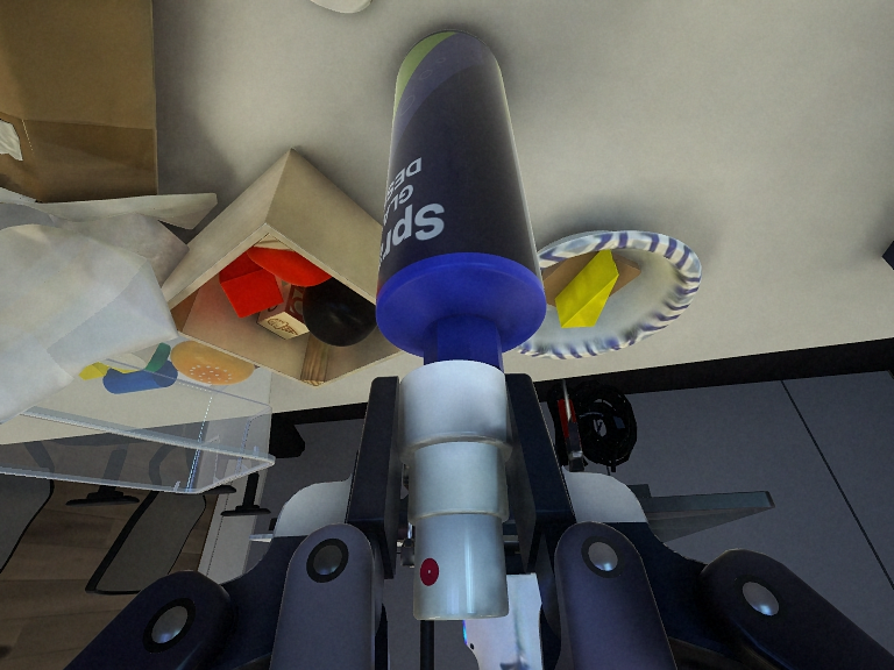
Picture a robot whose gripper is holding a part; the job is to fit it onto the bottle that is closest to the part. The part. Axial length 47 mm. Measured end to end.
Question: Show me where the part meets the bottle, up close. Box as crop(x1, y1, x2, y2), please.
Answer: crop(180, 190, 660, 670)
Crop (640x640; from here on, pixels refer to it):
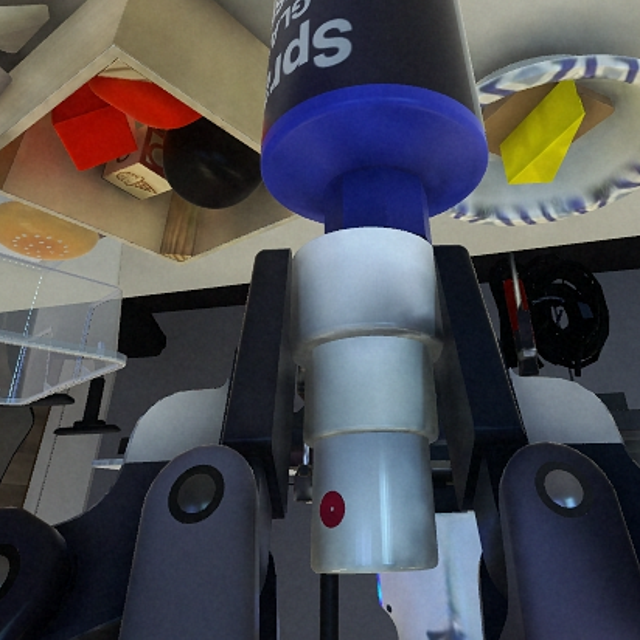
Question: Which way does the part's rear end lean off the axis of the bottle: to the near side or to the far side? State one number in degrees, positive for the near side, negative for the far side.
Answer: +2.1
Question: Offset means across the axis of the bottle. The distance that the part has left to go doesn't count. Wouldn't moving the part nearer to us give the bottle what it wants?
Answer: No
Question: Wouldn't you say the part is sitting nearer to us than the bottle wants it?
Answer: Yes
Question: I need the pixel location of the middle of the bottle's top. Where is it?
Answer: (379, 252)
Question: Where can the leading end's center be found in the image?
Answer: (364, 262)
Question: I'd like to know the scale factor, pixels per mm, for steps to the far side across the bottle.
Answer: 2.1
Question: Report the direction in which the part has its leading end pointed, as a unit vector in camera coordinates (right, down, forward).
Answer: [-0.03, -0.82, 0.57]
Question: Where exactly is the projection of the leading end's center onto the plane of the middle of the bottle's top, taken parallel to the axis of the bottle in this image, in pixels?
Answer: (363, 239)
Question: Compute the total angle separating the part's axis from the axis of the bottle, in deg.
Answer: 2.3°
